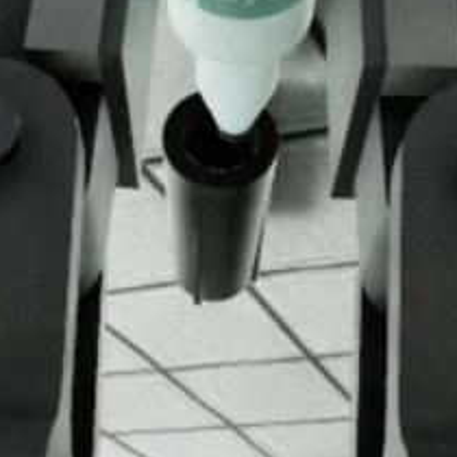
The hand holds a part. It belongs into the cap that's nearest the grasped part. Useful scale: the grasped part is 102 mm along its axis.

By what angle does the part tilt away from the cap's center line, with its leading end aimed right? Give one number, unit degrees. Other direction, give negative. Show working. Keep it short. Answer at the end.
Leading end at (233, 130)
20 mm back along its center line: (238, 44)
If it were straight, that would be at (240, 42)
The difference has a component of 2.3 px left
At about 8.55 px/mm, that's 2.3 / 8.55 = 0.3 mm
Its rear end leans asin(0.3 / 20) = 1° that way, so its leading end points right
Answer: 1
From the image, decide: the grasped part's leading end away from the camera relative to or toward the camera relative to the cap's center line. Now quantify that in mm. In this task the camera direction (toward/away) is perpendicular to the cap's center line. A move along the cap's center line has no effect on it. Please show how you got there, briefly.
Leading end at (233, 130), cap at (220, 136)
Gap along the axis ≈ 2.2 mm
Pushed straight in, it lands at (233, 138)
Its miss has a component of 1.8 px toward the camera
Scale that way ≈ 6.42 px/mm
Offset = 1.8 / 6.42 = 0.3 mm
Answer: 0.3 mm toward
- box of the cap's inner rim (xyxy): [182, 104, 258, 169]
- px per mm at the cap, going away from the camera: 6.4
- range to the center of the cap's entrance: 14.7 cm
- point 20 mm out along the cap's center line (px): (225, 50)
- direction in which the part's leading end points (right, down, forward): [0.01, 0.54, 0.84]
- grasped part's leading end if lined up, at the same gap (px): (221, 127)
